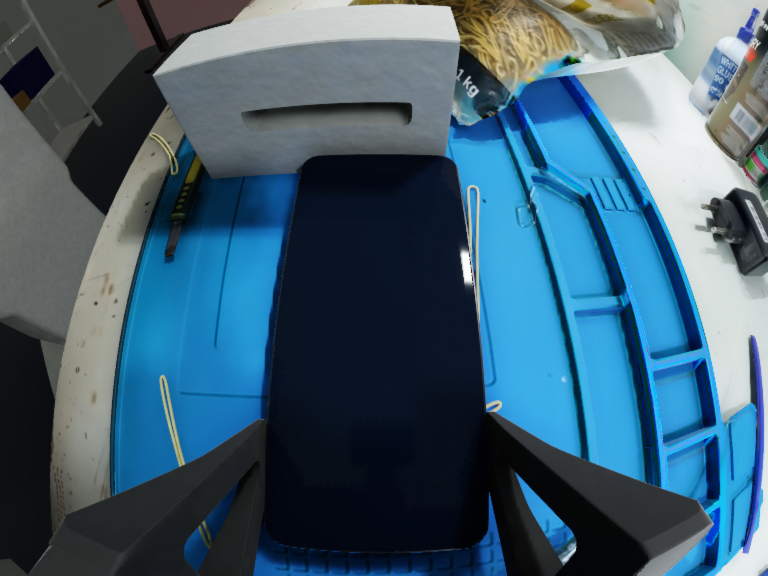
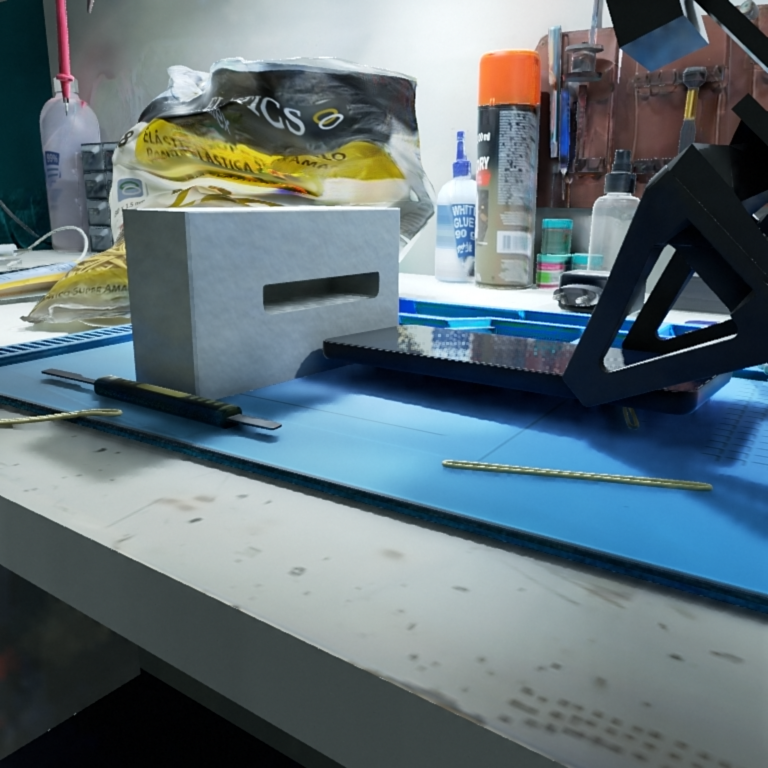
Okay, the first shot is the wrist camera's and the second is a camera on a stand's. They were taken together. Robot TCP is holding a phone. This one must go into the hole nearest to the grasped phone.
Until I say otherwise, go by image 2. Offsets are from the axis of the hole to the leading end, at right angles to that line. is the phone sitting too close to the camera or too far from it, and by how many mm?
too far from the camera, 29.3 mm
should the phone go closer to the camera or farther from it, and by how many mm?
closer to the camera, 29.3 mm
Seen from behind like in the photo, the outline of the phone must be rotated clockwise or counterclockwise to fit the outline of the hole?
counterclockwise
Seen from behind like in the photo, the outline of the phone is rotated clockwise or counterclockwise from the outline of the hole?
clockwise
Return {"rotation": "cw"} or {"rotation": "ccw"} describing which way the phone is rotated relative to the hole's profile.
{"rotation": "cw"}
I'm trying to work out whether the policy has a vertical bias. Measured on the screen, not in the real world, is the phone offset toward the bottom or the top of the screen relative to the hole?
Bottom
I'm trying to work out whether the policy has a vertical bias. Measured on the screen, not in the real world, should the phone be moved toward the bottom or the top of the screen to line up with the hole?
Top
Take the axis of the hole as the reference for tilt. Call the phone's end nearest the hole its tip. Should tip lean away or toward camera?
away
